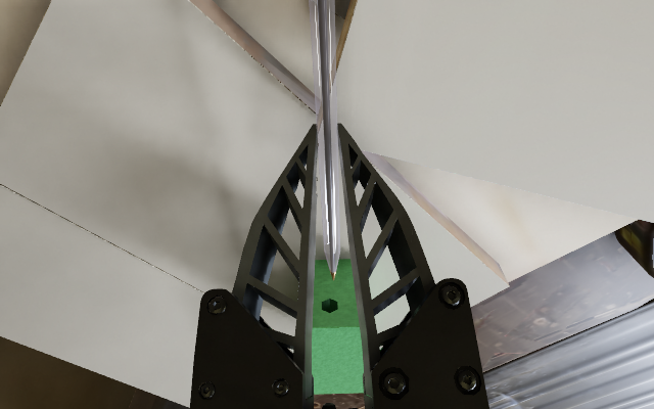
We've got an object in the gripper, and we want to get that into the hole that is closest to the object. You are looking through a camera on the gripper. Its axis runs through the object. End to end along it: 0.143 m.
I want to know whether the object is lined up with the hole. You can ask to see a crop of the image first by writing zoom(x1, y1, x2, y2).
zoom(270, 210, 380, 320)
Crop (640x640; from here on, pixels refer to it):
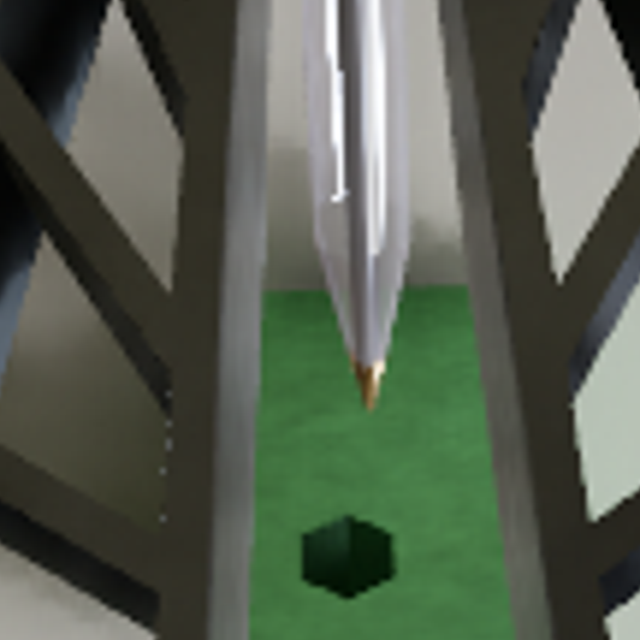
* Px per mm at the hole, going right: 12.4
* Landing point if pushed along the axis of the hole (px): (374, 537)
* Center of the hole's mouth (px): (347, 556)
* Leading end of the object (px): (369, 407)
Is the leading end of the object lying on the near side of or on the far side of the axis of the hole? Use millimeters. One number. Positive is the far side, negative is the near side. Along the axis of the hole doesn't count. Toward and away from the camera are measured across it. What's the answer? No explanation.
+1.7
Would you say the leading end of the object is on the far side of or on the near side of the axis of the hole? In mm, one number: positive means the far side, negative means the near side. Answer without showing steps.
+1.7
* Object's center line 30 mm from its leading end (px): (357, 116)
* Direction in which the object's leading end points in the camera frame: [0.04, 0.78, 0.62]
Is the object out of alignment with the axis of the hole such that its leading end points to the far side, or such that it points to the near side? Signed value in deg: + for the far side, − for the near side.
+1
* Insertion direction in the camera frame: [0.04, 0.79, 0.61]
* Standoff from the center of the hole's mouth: 15.7 mm
